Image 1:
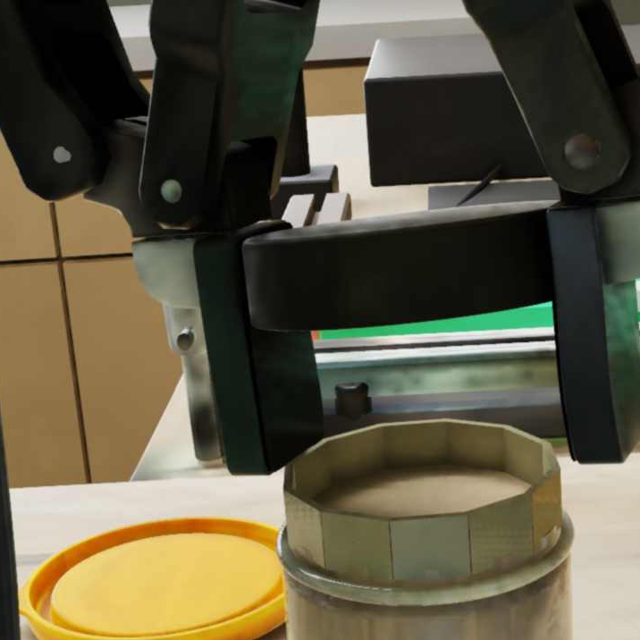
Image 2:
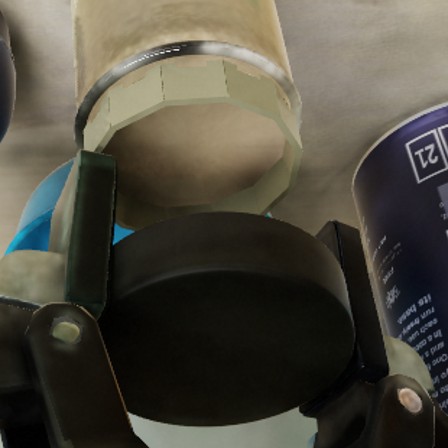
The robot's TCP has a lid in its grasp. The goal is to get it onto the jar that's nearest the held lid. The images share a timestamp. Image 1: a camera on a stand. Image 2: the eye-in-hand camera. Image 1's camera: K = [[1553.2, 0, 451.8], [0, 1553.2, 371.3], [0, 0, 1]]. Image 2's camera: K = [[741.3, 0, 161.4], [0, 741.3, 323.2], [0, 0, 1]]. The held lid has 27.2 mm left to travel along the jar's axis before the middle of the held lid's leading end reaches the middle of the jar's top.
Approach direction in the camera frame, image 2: [-0.07, -0.88, 0.47]
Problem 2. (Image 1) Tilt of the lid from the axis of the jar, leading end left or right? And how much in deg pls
4° right
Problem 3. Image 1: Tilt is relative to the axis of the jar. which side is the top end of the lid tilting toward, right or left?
left
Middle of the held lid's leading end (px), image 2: (212, 304)
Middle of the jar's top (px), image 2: (193, 176)
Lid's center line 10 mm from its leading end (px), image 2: (215, 346)
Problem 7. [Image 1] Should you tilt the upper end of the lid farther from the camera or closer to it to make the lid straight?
closer
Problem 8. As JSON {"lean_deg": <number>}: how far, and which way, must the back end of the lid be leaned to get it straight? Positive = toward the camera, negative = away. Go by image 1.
{"lean_deg": 10}
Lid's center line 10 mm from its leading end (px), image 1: (410, 240)
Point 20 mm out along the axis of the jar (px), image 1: (412, 344)
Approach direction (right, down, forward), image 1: [0.05, 0.95, 0.30]
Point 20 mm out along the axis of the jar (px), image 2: (203, 259)
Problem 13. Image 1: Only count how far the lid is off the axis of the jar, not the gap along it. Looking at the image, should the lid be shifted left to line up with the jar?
Yes
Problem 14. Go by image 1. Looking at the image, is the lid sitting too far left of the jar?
No
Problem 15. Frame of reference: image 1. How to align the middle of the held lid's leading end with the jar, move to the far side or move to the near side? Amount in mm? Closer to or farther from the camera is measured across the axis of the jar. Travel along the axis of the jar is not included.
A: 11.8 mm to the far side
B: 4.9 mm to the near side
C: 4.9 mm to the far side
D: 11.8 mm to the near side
C
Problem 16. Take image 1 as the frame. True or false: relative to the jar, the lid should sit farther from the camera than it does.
True
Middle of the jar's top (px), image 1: (420, 465)
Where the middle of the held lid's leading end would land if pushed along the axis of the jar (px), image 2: (198, 191)
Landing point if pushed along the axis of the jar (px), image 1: (429, 476)
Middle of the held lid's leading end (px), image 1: (419, 307)
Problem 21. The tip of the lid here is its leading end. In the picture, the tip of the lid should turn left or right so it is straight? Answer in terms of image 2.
left
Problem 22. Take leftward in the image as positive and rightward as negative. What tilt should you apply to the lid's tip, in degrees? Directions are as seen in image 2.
2°
